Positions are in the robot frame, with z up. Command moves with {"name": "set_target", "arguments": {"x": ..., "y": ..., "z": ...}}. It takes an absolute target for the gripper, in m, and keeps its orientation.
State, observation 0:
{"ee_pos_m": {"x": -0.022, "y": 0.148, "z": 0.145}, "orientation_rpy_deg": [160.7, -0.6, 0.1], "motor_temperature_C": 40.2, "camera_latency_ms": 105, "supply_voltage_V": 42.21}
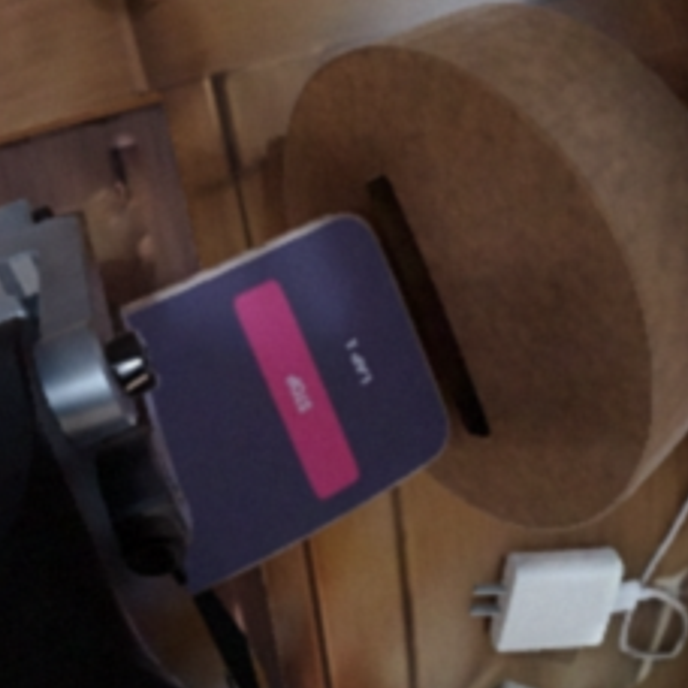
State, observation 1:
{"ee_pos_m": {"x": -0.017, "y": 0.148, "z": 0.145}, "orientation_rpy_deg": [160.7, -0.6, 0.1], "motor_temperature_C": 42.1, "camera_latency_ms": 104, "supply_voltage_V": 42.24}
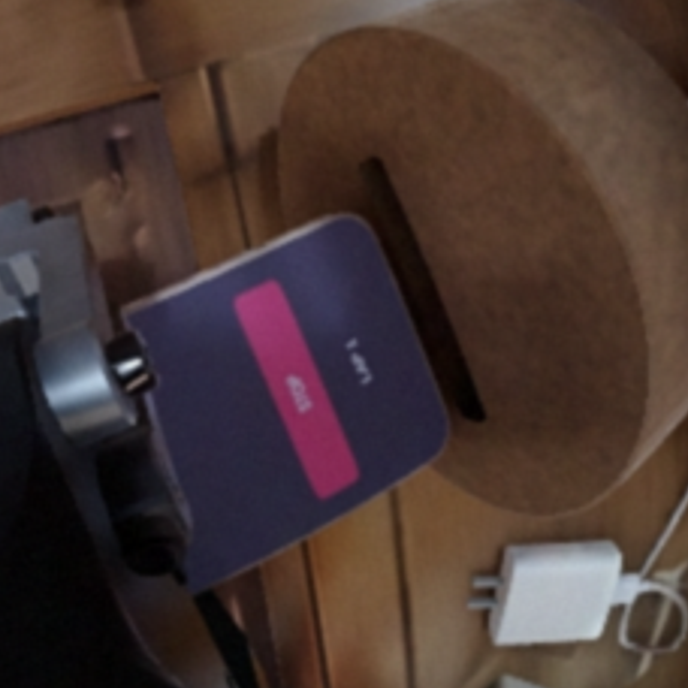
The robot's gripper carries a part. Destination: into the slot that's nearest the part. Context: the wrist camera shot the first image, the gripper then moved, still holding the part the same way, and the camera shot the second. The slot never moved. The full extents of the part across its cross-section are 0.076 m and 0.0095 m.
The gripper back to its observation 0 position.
{"name": "set_target", "arguments": {"x": -0.022, "y": 0.148, "z": 0.145}}
